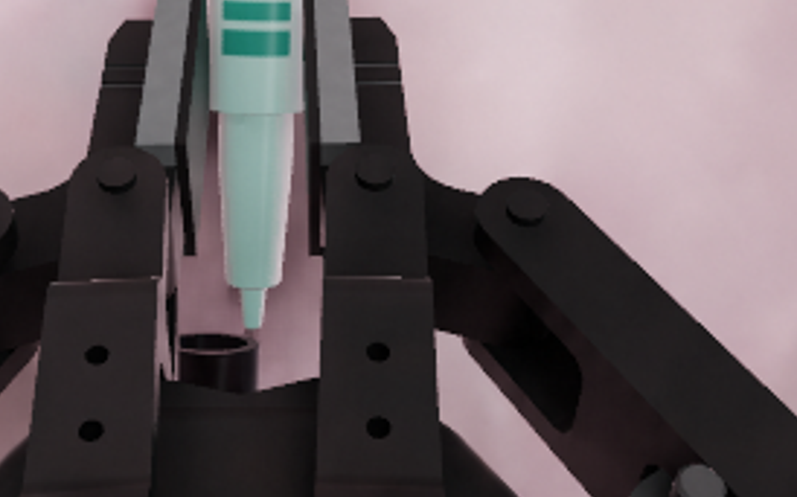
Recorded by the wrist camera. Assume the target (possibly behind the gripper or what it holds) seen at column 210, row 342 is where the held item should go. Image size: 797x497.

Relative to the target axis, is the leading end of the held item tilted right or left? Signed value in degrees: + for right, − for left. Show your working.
Leading end at [252, 328]
50 mm back along its center line: [258, 27]
If it were straight, that would be at [261, 26]
The difference has a component of 4.1 px left
At about 6.12 px/mm, that's 4.1 / 6.12 = 0.7 mm
Its back end leans asin(0.7 / 50) = 1° that way, so its leading end points right
Final answer: 1
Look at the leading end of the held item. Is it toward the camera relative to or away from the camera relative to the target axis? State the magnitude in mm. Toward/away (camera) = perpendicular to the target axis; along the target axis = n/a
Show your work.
Leading end at [252, 328], target at [210, 342]
Gap along the axis ≈ 1.5 mm
Pushed straight in, it lands at [252, 336]
Its miss has a component of 6.4 px away from the camera
Scale that way ≈ 1.36 px/mm
Offset = 6.4 / 1.36 = 4.7 mm
Final answer: Away, 4.7 mm
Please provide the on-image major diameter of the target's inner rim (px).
75 px
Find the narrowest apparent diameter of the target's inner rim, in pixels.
17 px
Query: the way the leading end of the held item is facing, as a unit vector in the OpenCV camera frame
[-0.02, 0.99, 0.11]
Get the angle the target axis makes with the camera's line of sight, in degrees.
77 degrees
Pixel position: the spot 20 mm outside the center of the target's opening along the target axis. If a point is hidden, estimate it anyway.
[214, 219]
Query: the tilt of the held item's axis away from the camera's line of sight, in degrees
72 degrees
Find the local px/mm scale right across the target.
6.2
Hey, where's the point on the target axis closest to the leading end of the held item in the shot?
[210, 333]
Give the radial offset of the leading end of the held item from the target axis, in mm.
8.3 mm
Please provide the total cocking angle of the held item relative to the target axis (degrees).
6 degrees
